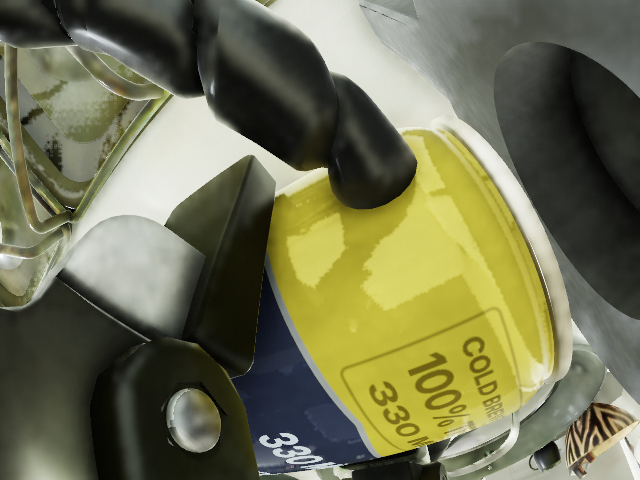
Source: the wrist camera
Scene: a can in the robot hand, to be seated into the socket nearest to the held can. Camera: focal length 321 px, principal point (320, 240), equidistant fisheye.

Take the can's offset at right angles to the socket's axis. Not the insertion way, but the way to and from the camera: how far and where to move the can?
1 mm closer to the camera
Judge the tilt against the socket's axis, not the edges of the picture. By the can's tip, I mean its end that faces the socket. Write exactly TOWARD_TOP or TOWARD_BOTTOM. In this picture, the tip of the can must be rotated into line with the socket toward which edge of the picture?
TOWARD_TOP
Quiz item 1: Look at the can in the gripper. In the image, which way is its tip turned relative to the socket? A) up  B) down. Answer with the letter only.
B
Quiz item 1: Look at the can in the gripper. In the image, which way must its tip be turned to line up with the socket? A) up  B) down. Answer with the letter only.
A
